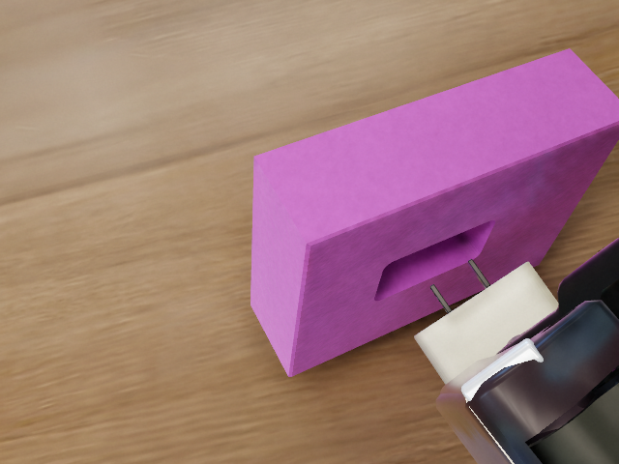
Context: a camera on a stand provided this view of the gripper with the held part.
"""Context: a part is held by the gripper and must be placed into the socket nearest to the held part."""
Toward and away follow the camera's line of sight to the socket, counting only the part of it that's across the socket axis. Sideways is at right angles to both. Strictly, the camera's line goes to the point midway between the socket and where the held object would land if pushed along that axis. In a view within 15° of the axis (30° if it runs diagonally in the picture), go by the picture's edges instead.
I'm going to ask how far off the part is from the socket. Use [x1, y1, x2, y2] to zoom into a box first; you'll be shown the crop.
[320, 130, 580, 390]
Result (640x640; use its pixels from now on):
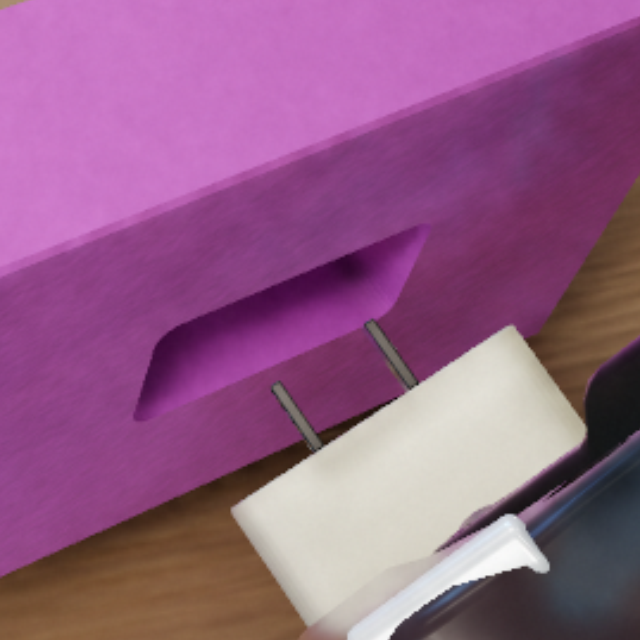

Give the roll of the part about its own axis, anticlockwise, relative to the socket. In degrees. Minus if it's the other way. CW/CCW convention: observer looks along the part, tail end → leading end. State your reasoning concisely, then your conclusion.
Across its leading end, its midline runs from x=269, y=387 to x=372, y=319
Matched to the socket, that would run from x=273, y=382 to x=366, y=325
So it's rolled about 26° anticlockwise
Final answer: 26

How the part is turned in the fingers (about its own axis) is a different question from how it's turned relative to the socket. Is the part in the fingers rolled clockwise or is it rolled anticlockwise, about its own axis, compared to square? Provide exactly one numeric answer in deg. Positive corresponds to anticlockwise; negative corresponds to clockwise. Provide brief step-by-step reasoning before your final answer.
Across its leading end, its midline runs from x=269, y=387 to x=372, y=319
Square in the fingers, that would run from x=275, y=381 to x=364, y=326
So it's rolled about 30° anticlockwise
Final answer: 30

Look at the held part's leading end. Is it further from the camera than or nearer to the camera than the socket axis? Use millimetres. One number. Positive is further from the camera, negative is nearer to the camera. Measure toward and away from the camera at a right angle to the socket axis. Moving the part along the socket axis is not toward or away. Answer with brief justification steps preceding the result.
Leading end at x=320, y=353, socket at x=281, y=323
Gap along the axis ≈ 6.8 mm
Pushed straight in, it lands at x=288, y=307
Its miss has a component of 9.6 px nearer to the camera
Scale that way ≈ 3.1 px/mm
Offset = 9.6 / 3.1 = 3.1 mm
Final answer: -3.1

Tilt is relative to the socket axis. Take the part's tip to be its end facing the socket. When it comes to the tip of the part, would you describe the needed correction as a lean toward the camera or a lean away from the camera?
Away
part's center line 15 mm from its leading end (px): x=397, y=464
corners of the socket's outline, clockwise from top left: x=158, y=333, x=438, y=216, x=388, y=315, x=129, y=428
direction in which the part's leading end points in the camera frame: [-0.54, -0.82, 0.21]
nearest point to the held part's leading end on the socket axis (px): x=313, y=369
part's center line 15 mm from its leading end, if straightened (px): x=395, y=459
